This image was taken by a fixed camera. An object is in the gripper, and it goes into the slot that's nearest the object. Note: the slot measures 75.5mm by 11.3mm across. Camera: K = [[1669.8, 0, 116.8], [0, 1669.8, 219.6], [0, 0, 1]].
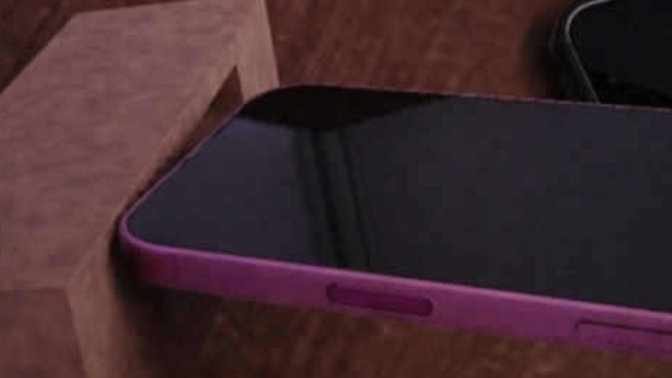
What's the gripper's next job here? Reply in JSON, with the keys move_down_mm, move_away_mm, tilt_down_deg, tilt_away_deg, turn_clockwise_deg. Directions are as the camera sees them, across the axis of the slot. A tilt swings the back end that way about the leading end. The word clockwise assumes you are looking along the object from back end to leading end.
{"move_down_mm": -3.4, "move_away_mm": 28.2, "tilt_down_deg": -9, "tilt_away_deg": 10, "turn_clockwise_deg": 2}
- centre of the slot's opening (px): (200, 152)
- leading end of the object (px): (189, 170)
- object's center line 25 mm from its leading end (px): (310, 183)
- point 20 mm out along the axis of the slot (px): (295, 144)
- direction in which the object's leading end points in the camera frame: [-0.86, -0.11, 0.50]
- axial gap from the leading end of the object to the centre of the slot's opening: 0.0061 m
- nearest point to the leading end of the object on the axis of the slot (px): (228, 149)
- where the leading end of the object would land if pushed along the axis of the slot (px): (158, 172)
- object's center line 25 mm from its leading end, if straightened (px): (318, 160)
